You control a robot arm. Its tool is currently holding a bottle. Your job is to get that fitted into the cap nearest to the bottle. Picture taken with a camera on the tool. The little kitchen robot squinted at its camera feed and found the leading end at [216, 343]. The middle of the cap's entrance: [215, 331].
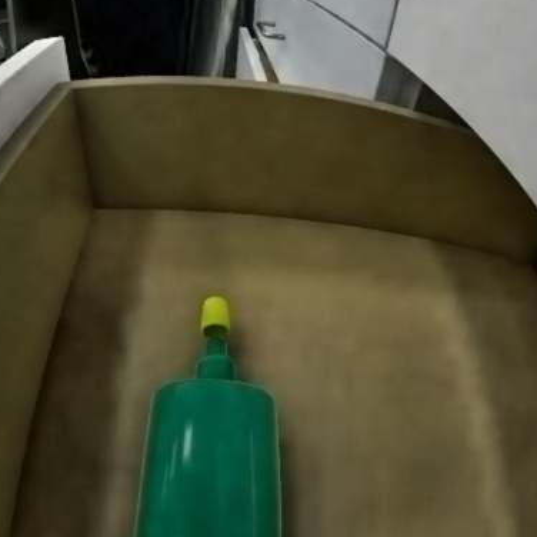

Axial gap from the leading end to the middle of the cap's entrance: 2.1 mm
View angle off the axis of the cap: 56°
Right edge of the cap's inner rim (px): [227, 331]
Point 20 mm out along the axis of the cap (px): [215, 375]
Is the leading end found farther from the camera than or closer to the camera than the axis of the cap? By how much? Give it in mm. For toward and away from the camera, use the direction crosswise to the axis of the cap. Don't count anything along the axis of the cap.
5.9 mm farther
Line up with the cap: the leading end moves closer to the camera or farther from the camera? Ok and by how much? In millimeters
5.9 mm closer
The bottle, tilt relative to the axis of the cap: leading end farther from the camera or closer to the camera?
Farther
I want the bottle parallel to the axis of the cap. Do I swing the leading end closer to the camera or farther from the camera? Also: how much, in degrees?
7° closer
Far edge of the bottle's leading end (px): [215, 350]
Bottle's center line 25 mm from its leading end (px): [214, 395]
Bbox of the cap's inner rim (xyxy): [203, 324, 227, 338]
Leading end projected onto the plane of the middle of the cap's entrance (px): [216, 339]
